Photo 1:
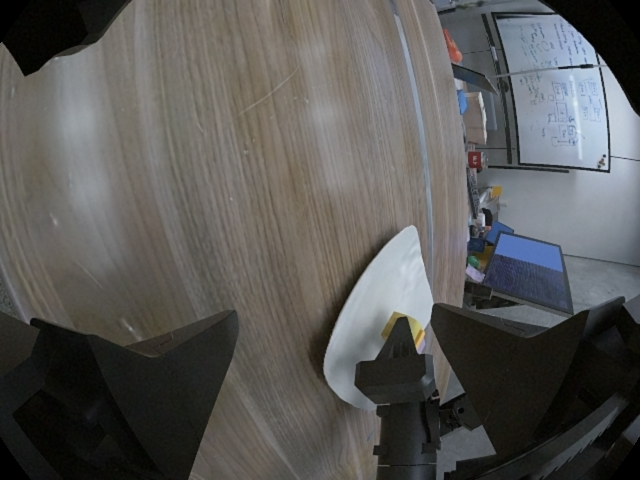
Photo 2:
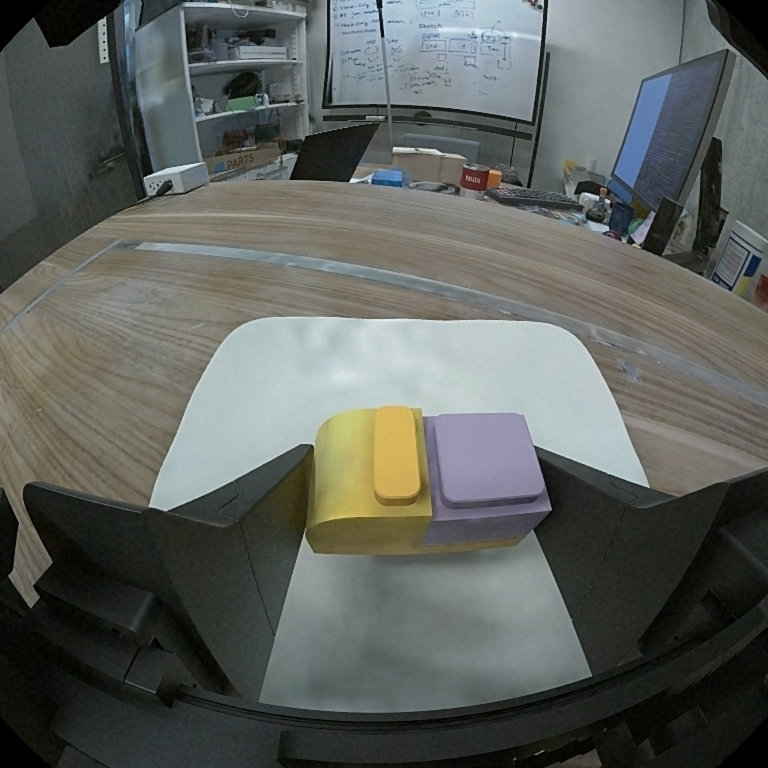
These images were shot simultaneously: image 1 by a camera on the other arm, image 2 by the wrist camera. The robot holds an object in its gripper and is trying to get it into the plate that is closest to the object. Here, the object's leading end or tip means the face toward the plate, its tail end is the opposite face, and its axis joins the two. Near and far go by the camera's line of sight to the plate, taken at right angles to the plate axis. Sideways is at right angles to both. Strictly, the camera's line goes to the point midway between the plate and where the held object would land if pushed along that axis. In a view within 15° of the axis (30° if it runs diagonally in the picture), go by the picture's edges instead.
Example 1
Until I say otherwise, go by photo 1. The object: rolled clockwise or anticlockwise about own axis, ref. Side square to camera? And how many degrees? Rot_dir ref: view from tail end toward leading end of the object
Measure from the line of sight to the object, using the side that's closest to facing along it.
clockwise, 20 deg
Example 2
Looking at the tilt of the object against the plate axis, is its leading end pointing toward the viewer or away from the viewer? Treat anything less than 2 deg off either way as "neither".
neither
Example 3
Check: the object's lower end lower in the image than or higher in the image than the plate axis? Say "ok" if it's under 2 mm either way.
lower
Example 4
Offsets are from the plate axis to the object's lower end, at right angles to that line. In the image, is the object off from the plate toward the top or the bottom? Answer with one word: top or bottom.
bottom
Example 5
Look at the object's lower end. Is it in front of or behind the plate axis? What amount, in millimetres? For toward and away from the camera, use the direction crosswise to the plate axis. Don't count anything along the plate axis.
in front, 3.8 mm
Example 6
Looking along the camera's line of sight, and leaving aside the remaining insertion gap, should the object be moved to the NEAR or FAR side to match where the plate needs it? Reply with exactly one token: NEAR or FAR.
FAR
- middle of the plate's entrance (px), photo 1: x=389, y=327
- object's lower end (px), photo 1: x=393, y=335
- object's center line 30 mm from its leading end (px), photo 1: x=415, y=342
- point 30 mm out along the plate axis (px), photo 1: x=410, y=334
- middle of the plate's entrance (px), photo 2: x=414, y=498
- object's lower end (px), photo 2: x=415, y=508
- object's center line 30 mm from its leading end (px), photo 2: x=426, y=461
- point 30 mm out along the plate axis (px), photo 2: x=422, y=455
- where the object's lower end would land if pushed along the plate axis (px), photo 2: x=412, y=519
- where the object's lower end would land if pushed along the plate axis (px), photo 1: x=386, y=332
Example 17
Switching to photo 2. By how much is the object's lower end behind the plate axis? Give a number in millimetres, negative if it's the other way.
-8.4
